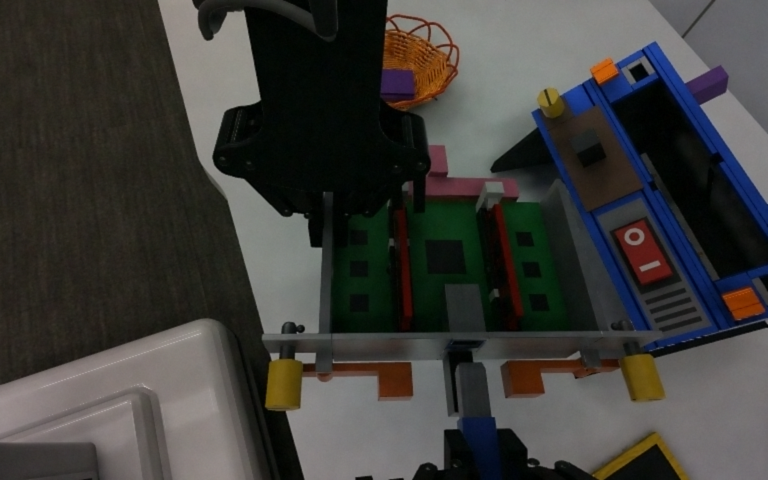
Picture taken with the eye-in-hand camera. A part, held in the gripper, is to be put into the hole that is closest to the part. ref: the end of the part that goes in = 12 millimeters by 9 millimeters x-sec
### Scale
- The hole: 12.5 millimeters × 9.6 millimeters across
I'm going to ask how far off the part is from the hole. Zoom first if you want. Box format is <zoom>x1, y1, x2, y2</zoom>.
<zoom>380, 290, 570, 480</zoom>
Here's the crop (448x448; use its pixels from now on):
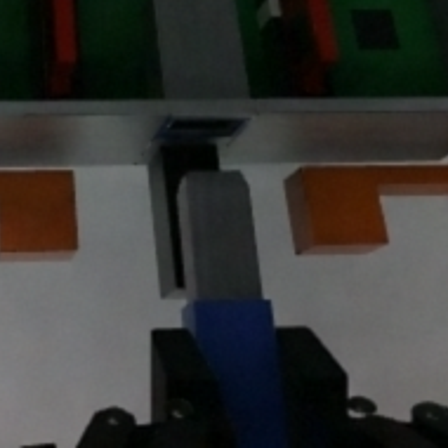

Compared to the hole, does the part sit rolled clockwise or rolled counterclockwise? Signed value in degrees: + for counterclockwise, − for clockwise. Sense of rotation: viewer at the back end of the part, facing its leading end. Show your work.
Across its leading end, its midline runs from x=182, y=174 to x=239, y=174
Matched to the hole, that would run from x=182, y=174 to x=238, y=174
So it's rolled about 2° counterclockwise
=> 2

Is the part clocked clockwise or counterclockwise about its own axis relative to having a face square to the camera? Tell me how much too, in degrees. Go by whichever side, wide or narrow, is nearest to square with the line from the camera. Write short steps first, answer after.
Across its leading end, its midline runs from x=182, y=174 to x=239, y=174
Square to the camera, that would run from x=181, y=176 to x=239, y=172
So it's rolled about 14° clockwise
=> clockwise, 14°

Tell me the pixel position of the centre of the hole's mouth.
x=202, y=129

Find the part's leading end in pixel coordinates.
x=210, y=174

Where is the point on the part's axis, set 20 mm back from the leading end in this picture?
x=222, y=285

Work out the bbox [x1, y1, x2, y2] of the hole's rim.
[164, 121, 241, 136]

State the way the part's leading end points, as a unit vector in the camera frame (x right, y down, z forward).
[-0.02, -0.88, 0.48]

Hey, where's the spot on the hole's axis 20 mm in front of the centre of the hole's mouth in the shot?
x=215, y=233

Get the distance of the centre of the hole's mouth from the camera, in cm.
21.1 cm

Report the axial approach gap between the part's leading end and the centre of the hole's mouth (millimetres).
9.4 mm
